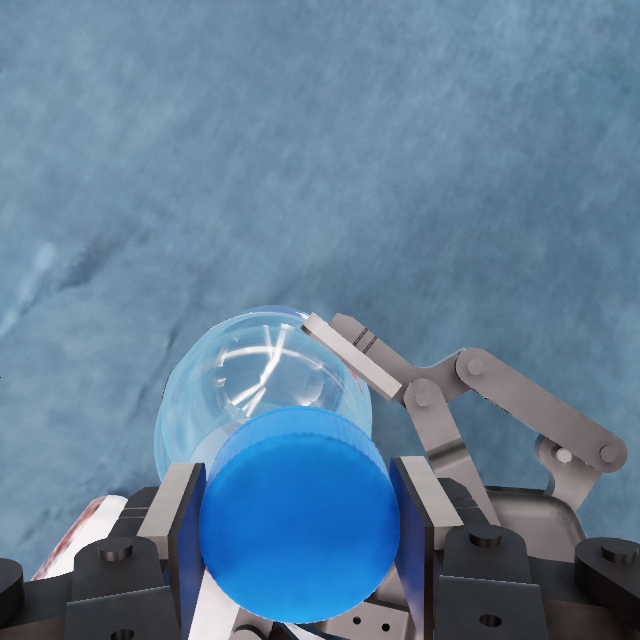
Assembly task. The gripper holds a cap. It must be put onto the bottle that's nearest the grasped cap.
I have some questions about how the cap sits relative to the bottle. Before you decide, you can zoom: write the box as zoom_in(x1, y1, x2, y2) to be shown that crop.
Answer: zoom_in(80, 280, 440, 640)
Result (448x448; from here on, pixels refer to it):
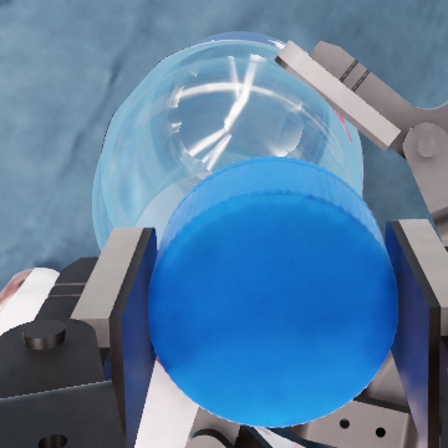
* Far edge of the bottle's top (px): (216, 351)
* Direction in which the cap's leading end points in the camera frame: [-0.05, -0.16, 0.99]
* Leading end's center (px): (272, 264)
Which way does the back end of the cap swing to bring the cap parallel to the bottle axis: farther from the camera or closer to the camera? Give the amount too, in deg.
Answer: Closer, 5°
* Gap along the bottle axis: 4.0 mm
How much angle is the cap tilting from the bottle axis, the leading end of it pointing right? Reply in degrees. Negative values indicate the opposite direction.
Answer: 0
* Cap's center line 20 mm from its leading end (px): (274, 314)
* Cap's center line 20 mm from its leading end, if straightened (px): (274, 304)
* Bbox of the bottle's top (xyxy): [127, 171, 310, 350]
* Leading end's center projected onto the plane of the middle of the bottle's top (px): (271, 257)
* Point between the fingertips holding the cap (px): (272, 290)
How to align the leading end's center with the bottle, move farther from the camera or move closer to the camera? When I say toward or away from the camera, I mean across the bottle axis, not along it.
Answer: Farther
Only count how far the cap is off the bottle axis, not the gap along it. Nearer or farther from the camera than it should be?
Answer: nearer
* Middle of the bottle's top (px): (219, 261)
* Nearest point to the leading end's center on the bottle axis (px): (218, 268)
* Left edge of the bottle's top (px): (126, 259)
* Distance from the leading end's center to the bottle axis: 9.6 mm
